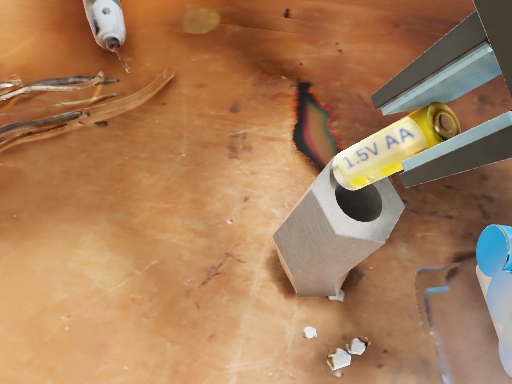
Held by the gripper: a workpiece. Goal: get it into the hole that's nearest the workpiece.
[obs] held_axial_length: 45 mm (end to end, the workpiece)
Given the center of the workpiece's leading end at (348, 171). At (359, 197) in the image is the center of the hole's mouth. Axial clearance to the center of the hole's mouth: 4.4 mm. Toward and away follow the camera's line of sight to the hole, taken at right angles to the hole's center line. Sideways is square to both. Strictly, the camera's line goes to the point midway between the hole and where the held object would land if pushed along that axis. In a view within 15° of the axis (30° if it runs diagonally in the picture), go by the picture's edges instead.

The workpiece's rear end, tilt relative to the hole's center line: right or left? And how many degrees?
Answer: right, 15°
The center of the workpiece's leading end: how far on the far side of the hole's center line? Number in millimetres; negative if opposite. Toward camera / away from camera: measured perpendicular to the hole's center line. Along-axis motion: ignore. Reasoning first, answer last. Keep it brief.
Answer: Leading end at (348, 171), hole at (359, 197)
Gap along the axis ≈ 4.4 mm
Pushed straight in, it lands at (342, 177)
Its miss has a component of 3.6 px away from the camera
Scale that way ≈ 2.24 px/mm
Offset = 3.6 / 2.24 = 1.6 mm
So: 1.6
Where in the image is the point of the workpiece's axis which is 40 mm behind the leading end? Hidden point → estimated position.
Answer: (433, 128)
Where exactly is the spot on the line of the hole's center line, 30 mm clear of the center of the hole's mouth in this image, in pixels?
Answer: (402, 155)
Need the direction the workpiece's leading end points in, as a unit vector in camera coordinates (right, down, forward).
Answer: [-0.49, 0.28, 0.82]
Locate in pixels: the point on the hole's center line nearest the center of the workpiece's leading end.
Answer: (365, 192)
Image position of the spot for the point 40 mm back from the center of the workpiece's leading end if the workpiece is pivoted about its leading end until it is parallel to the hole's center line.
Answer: (406, 106)
